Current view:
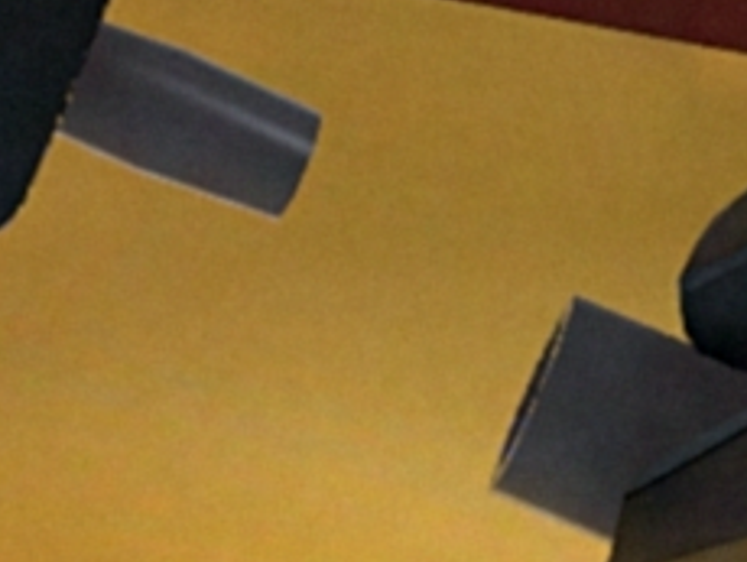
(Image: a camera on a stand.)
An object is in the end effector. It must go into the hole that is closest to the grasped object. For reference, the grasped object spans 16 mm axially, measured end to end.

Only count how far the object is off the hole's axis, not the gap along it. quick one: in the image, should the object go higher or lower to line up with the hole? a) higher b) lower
b
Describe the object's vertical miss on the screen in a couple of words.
Too far up
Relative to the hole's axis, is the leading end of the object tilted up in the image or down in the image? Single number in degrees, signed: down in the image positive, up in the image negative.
-2
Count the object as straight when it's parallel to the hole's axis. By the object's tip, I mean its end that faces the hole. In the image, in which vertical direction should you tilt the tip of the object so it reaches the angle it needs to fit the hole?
Down
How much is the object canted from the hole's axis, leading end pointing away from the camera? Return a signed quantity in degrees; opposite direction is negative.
+9
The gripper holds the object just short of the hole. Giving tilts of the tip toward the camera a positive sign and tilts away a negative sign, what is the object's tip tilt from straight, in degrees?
-9°
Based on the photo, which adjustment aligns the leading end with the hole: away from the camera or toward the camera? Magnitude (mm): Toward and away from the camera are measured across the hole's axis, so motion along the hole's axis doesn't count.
Unclear from this view: somewhere between 3 mm toward and 9 mm away. A closer look or another angle would help.
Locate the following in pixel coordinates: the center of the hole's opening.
(532, 395)
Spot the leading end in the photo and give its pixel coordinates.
(298, 166)
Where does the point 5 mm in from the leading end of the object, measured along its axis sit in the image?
(181, 119)
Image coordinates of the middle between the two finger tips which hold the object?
(45, 67)
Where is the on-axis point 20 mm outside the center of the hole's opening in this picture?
(66, 192)
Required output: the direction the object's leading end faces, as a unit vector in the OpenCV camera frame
[0.93, 0.37, 0.04]
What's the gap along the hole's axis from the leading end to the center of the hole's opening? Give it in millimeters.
12 mm
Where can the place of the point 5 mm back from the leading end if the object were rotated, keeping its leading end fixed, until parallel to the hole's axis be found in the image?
(182, 115)
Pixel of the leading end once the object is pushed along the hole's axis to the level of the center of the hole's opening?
(580, 288)
